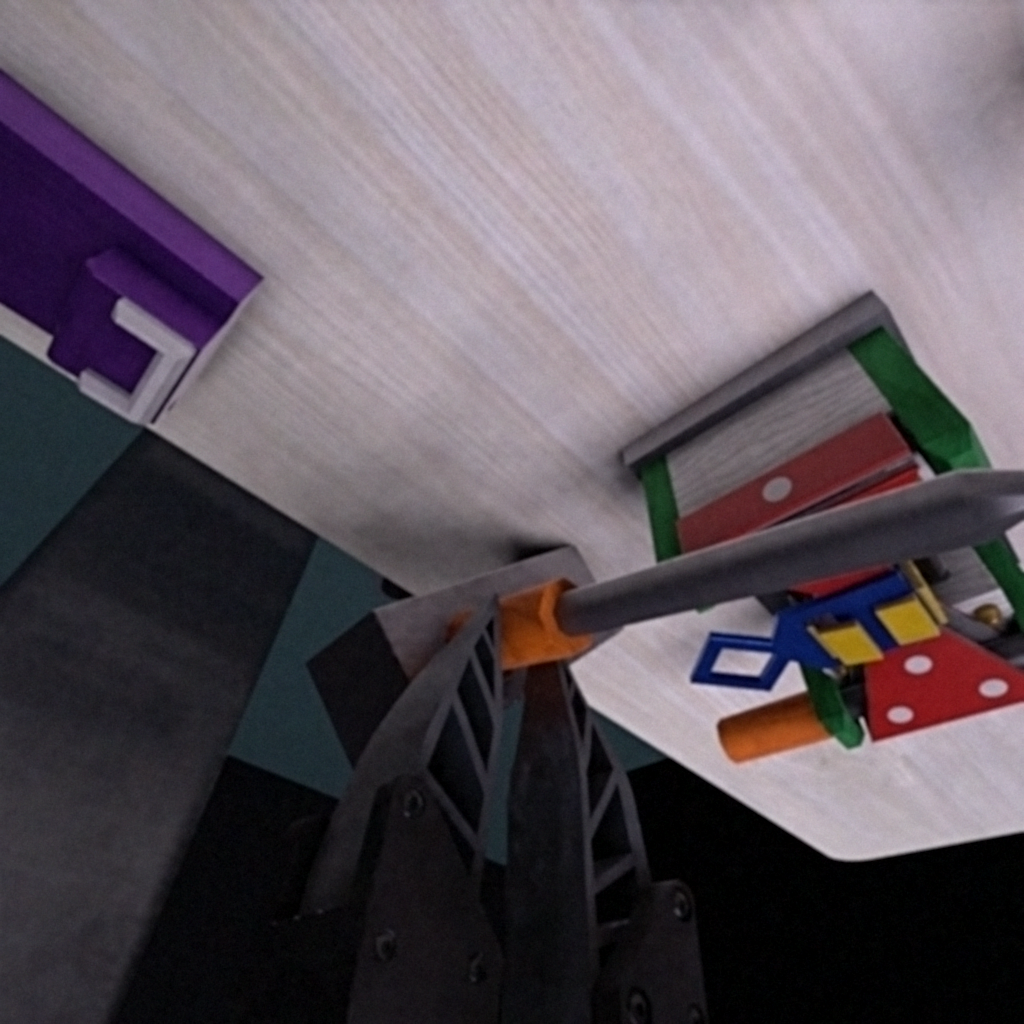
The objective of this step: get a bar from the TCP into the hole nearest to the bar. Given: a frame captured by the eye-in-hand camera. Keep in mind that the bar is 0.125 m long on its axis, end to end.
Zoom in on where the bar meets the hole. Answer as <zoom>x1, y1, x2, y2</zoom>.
<zoom>390, 510, 660, 780</zoom>
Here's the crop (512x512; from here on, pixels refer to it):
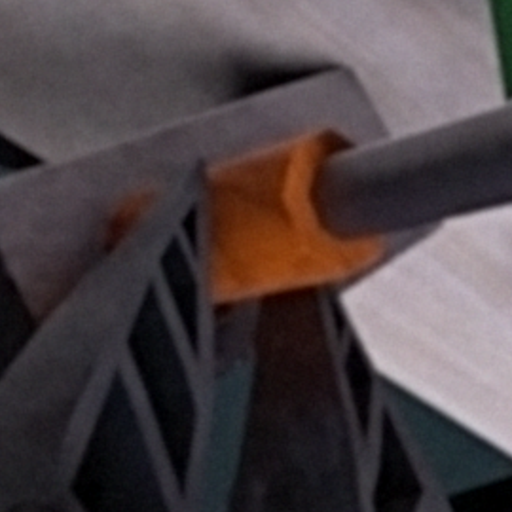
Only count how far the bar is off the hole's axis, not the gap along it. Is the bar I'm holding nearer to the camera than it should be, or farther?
It's nearer than it should be.
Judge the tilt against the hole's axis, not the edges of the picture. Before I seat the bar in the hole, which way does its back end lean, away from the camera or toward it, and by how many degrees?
Toward the camera, by 12 degrees.
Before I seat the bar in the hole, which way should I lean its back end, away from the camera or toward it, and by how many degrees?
Away from the camera, by 12 degrees.
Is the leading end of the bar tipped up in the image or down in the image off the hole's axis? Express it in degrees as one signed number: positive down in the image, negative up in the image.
-10
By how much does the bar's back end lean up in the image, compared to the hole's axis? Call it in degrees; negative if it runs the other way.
-10
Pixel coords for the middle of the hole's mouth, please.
(190, 268)
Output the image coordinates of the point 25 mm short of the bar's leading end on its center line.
(266, 219)
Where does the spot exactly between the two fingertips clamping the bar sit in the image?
(242, 197)
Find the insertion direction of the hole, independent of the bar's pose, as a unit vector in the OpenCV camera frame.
[-0.67, 0.52, 0.53]
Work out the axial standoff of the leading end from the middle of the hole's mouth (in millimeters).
3.9
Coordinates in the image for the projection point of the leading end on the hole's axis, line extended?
(206, 258)
